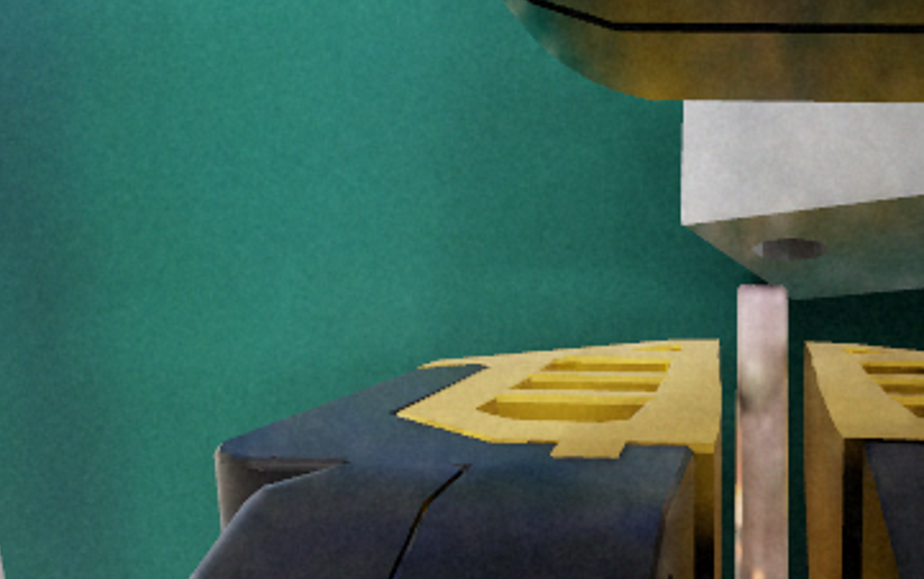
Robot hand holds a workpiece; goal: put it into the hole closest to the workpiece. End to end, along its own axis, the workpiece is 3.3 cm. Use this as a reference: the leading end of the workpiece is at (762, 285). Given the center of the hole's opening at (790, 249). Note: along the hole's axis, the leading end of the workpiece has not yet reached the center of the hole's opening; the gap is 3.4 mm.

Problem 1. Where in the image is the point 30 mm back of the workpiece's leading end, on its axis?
(761, 574)
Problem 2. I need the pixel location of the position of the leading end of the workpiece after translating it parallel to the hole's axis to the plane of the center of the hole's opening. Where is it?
(761, 256)
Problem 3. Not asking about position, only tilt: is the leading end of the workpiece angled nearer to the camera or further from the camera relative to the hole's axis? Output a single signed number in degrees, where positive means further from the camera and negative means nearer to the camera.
-15
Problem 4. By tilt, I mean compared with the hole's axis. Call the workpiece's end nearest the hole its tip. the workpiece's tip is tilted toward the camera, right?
yes
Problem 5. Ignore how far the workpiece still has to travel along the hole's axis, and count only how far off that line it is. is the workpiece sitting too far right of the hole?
no
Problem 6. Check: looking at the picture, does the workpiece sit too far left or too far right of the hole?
Too far left
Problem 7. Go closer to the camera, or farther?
Closer.
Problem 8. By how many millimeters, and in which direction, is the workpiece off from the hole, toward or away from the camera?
2.4 mm away from the camera
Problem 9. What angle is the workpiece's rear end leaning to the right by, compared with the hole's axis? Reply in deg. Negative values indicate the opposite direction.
-1
